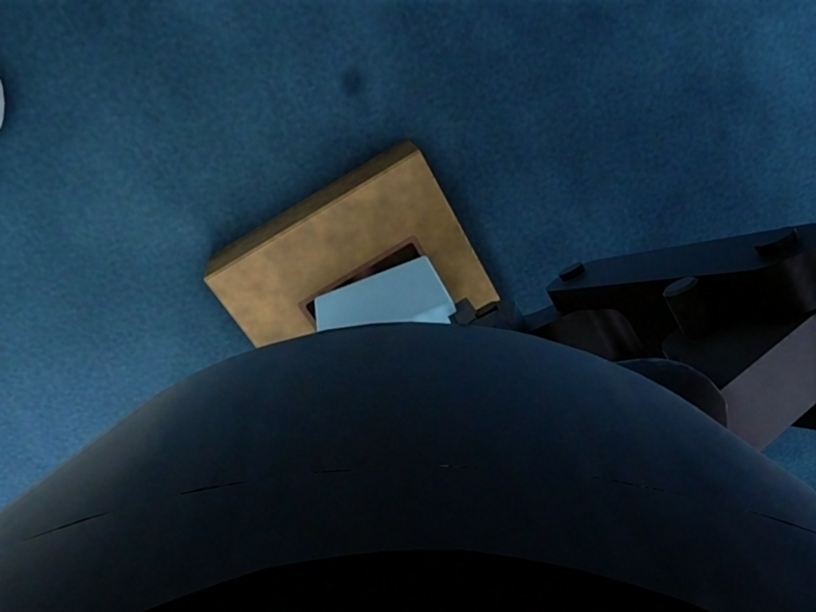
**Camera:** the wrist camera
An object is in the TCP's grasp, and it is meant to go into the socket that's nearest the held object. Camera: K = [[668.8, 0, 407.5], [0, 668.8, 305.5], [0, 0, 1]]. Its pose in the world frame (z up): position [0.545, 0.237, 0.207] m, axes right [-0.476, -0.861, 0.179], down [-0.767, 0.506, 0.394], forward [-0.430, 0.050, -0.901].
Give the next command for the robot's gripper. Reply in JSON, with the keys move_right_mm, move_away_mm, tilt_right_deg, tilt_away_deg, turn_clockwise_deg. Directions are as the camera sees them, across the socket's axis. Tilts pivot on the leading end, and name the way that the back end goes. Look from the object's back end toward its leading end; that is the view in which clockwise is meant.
{"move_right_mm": 0.1, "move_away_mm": 0.1, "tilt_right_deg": 1, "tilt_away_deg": 1, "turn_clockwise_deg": -10}

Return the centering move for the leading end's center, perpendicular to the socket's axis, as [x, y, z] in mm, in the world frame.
[-0.1, -0.1, 0.0]

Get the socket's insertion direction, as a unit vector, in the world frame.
[0.00, 0.00, -1.00]

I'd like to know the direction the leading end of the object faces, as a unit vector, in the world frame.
[-0.02, -0.01, -1.00]

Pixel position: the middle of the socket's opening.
(388, 320)

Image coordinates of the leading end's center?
(389, 325)

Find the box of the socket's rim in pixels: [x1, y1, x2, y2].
[304, 241, 466, 393]

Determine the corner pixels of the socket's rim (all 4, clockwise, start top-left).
(304, 305), (411, 241), (466, 335), (366, 393)

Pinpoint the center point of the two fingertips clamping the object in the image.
(407, 378)

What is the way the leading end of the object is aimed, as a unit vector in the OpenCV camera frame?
[-0.16, -0.39, 0.91]

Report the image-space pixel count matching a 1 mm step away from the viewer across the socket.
2.9

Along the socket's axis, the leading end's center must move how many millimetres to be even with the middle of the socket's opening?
3.8 mm

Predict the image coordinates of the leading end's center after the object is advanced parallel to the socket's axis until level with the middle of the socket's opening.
(388, 320)
